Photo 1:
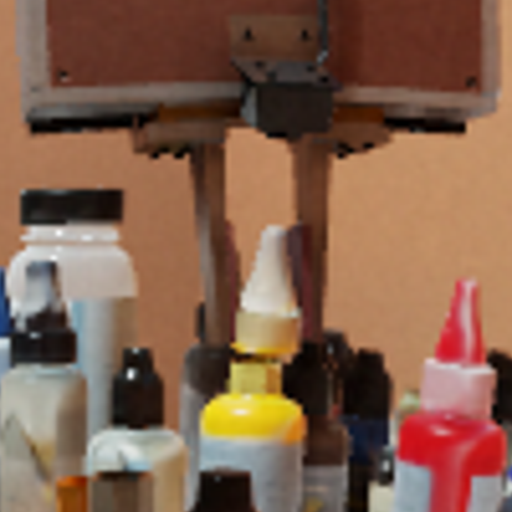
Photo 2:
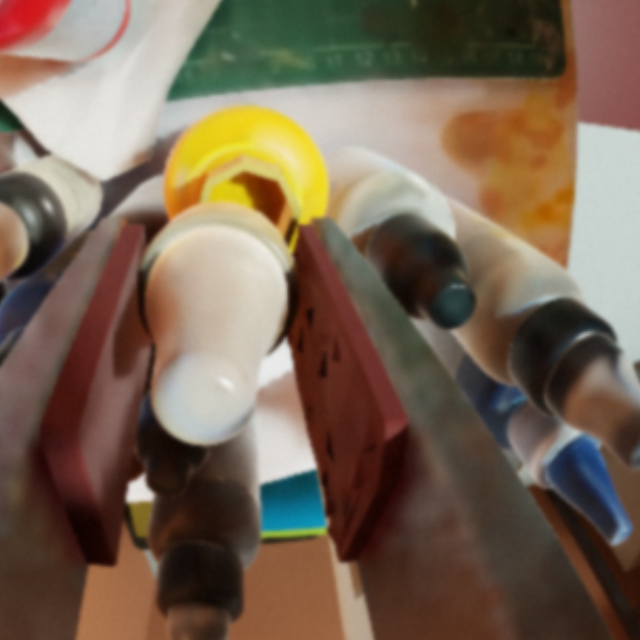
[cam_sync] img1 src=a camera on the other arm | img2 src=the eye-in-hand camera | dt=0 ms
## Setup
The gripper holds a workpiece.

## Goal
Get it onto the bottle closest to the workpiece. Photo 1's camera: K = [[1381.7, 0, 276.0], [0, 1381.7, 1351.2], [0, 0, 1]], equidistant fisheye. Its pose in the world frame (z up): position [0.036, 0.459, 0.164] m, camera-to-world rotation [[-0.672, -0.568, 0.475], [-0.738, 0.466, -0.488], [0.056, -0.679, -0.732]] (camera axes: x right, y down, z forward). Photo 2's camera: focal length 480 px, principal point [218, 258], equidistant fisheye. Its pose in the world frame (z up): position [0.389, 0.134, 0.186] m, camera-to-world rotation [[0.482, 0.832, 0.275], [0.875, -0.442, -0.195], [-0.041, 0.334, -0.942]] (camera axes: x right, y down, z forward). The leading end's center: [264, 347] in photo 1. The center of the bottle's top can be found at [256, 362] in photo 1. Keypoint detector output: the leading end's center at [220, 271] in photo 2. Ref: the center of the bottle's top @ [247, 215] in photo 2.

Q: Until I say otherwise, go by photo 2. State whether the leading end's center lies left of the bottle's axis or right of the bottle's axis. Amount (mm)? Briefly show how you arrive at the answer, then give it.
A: Leading end at [220, 271], bottle at [247, 215]
Gap along the axis ≈ 4.7 mm
Pushed straight on, it lands at [221, 261]
Its miss has a component of 25.2 px left
Scale that way ≈ 5.97 px/mm
Offset = 25.2 / 5.97 = 4.2 mm
Answer: Left, 4.2 mm

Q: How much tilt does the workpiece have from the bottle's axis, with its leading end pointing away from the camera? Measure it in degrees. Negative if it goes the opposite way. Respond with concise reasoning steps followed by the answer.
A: If it were straight, the workpiece would be seen about 21° from end-on
It's seen about 12° from end-on
Its rear end leans 21 - 12 = 9° towards the camera, so its leading end points away from the camera
Answer: +9

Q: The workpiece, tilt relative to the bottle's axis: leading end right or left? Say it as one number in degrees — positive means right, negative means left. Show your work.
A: Leading end at [220, 271]
30 mm back along its center line: [211, 332]
If it were straight, that would be at [209, 374]
The difference has a component of 1.5 px right
At about 9.74 px/mm, that's 1.5 / 9.74 = 0.2 mm
Its rear end leans asin(0.2 / 30) = 0° that way
Answer: 0

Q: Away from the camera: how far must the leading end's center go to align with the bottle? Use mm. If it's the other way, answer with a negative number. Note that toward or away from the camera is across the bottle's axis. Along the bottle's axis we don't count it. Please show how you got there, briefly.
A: Photo 2: leading end at [220, 271], bottle at [247, 215]
Photo 1: leading end at [264, 347], bottle at [256, 362]
Let g be the gap along the axis, d the offset away from photo 2's camera, and s the offset to the right in photo 2
s ≈ -4.2 mm
In photo 2 it looks 8.7 mm out along the axis: 0.25 g + 0.96 d + 0.1 s = 8.7
In photo 1 it looks 5.6 mm out along the axis: 0.99 g + 0.11 d - 0.02 s = 5.6
Solving: g = 4.7 mm, d = 8.3 mm
Answer: -8.3

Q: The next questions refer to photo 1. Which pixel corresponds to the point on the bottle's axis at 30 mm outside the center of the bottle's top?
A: [261, 280]

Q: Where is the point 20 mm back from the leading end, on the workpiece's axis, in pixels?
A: [269, 295]

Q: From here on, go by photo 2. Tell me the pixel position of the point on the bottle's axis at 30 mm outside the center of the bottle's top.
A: [252, 285]

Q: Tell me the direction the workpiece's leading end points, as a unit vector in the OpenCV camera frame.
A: [0.03, -0.18, 0.98]

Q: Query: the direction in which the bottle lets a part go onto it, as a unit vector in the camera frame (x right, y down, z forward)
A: [0.04, -0.33, 0.94]

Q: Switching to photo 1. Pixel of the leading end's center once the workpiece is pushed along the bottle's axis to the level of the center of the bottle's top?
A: [263, 360]

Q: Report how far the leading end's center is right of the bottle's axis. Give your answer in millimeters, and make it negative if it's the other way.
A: +2.4

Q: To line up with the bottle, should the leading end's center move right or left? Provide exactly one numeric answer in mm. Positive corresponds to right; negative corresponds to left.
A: -2.4

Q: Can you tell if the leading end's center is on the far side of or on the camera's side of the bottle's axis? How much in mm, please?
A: Far side, 9.0 mm

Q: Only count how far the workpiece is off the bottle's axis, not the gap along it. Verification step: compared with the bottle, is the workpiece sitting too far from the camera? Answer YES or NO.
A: YES
